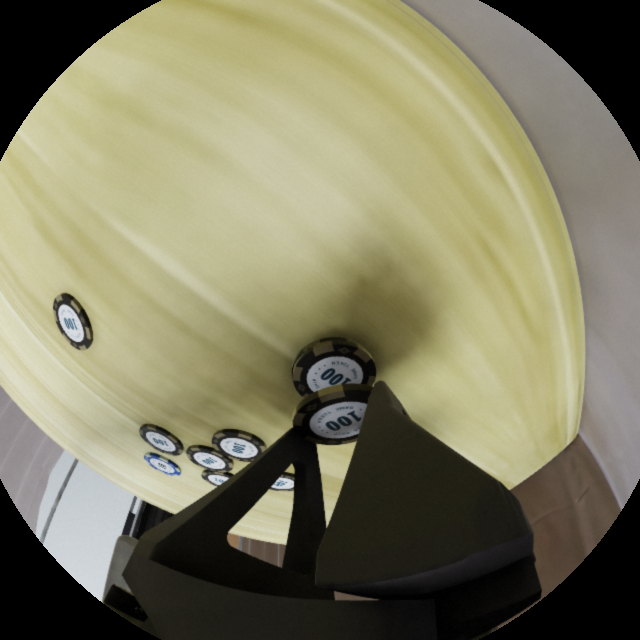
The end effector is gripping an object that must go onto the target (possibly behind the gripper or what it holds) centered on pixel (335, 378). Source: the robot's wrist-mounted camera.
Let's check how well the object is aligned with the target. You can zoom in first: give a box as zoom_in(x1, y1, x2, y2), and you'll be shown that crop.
zoom_in(250, 320, 400, 470)
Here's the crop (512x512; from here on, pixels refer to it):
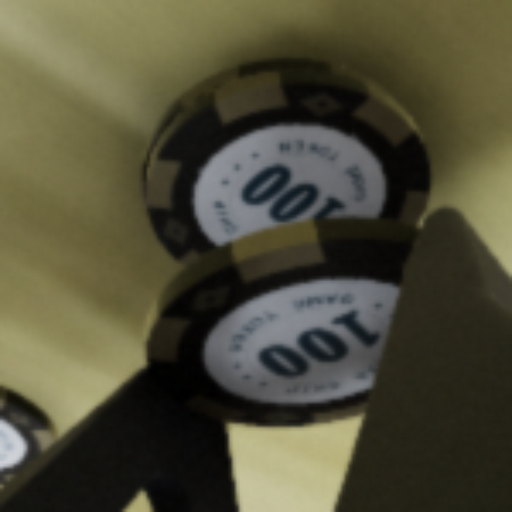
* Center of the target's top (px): [290, 201]
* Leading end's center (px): [314, 326]
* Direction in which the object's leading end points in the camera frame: [-0.09, -0.54, 0.83]
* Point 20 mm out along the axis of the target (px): [304, 310]
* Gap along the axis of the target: 22.4 mm
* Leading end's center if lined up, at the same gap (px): [306, 325]
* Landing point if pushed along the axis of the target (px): [296, 202]

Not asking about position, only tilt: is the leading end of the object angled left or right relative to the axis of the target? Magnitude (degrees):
Left, 2°

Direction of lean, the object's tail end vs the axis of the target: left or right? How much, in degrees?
Right, 2°

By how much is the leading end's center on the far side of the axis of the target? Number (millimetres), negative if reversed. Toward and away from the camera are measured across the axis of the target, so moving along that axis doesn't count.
0.5

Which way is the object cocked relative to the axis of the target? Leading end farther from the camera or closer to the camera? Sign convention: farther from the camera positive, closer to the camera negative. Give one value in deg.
-5

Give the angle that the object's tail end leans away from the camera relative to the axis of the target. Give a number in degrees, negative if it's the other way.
5

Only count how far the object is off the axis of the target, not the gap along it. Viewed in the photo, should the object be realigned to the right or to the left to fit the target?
Left

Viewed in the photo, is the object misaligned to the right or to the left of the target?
Right
